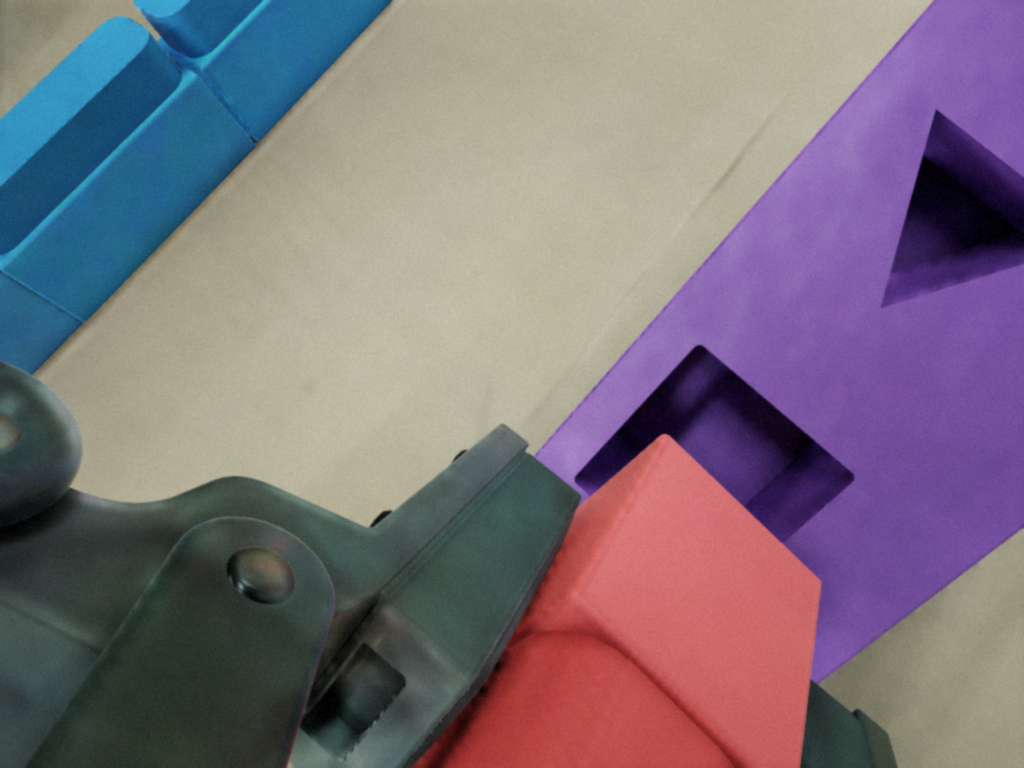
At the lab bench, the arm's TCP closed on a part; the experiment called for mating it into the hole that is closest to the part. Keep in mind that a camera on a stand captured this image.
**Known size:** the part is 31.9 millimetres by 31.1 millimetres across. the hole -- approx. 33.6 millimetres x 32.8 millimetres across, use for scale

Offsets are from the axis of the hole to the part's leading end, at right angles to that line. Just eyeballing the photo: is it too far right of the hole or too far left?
It's too far left.

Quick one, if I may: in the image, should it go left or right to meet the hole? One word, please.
right

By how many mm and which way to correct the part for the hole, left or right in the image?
2.5 mm right

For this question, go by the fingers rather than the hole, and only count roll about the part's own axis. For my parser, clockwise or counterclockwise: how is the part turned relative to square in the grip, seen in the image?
clockwise

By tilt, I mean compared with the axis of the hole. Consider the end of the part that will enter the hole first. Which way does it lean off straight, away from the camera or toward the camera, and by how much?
Toward the camera, 10.1°

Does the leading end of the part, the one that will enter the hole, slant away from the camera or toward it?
toward

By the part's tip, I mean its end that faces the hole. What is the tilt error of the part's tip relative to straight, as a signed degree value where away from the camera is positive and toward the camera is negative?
-10.1°

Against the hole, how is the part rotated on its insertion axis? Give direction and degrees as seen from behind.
Clockwise 3.4°

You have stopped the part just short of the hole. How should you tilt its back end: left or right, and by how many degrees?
Right, 4.8°

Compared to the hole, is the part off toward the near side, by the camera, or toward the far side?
Toward the far side, 9.2 mm.

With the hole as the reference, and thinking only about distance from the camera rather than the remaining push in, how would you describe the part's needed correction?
Closer to the camera
